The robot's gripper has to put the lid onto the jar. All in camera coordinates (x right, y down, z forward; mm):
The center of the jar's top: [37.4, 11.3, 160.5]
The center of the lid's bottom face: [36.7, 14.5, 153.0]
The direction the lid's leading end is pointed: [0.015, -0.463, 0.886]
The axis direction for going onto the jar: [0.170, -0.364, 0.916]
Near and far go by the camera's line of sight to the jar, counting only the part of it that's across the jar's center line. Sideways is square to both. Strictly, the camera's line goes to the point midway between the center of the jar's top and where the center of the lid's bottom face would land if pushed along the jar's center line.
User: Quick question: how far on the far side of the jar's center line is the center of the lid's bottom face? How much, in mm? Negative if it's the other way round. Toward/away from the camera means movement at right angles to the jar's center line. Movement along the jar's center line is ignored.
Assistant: 0
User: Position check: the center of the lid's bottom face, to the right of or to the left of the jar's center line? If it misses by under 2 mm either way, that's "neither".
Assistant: neither
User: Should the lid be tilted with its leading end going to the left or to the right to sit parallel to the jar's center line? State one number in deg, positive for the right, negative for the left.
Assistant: 7.7
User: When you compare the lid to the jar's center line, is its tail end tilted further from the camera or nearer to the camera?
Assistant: further
